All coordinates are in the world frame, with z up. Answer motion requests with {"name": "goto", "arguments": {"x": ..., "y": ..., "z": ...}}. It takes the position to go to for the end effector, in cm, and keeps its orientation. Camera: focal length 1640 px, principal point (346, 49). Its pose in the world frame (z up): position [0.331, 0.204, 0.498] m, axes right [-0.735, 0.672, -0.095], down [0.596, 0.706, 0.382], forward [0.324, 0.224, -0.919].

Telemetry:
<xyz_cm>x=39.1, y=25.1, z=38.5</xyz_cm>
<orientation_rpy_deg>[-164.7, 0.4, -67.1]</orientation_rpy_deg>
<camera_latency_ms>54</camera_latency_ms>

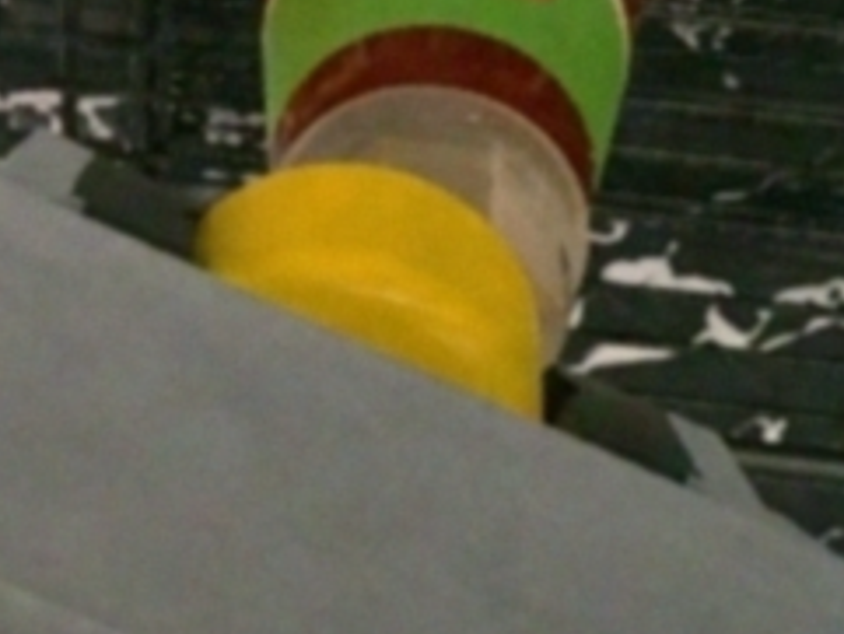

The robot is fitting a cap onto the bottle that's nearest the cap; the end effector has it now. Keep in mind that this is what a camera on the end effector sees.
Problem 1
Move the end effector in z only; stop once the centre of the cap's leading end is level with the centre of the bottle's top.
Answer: {"name": "goto", "arguments": {"x": 39.1, "y": 25.1, "z": 38.2}}
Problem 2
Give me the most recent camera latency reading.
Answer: 54 ms
